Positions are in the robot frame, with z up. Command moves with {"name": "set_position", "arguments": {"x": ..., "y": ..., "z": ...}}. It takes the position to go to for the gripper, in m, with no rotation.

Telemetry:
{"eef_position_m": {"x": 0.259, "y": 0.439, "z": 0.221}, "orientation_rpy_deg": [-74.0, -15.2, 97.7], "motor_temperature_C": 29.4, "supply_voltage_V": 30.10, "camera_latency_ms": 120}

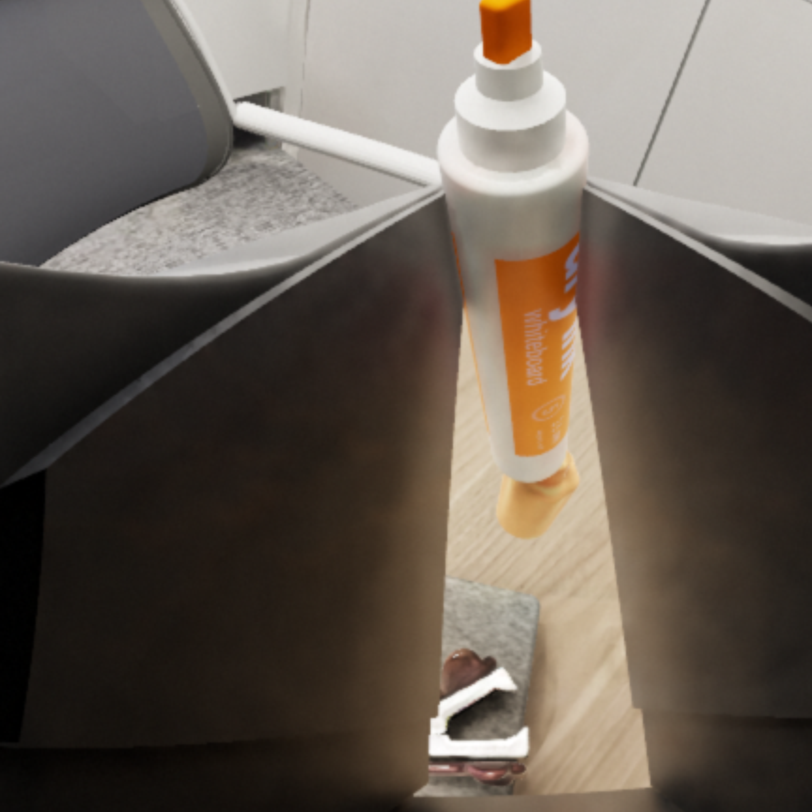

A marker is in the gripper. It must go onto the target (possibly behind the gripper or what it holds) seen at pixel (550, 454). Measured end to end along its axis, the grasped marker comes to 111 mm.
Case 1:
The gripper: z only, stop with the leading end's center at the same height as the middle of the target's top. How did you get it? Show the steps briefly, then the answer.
Now at {"x": 0.259, "y": 0.439, "z": 0.221}
Move by {"x": 0.000, "y": 0.000, "z": -0.006}
x: 0.259 + 0.000 = 0.259
y: 0.439 + 0.000 = 0.439
z: 0.221 - 0.006 = 0.215
Answer: {"name": "set_position", "arguments": {"x": 0.259, "y": 0.439, "z": 0.215}}
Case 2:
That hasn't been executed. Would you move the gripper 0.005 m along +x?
{"name": "set_position", "arguments": {"x": 0.264, "y": 0.439, "z": 0.221}}
